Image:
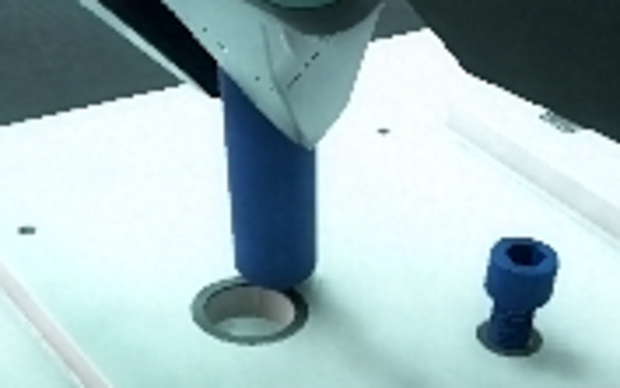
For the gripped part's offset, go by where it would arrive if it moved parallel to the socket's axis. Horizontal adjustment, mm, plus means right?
-4.6 mm

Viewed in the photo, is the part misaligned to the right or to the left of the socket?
Right

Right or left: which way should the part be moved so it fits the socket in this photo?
left

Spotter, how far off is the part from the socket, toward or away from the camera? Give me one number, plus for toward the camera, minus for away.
-9.9 mm

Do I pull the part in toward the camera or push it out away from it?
Pull it in toward the camera, 9.9 mm.

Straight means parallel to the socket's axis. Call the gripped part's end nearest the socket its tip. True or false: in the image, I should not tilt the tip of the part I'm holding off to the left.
False

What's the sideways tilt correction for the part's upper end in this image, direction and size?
Right, 3°

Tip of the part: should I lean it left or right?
Left.

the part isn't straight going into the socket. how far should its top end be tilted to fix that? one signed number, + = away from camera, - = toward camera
+13°
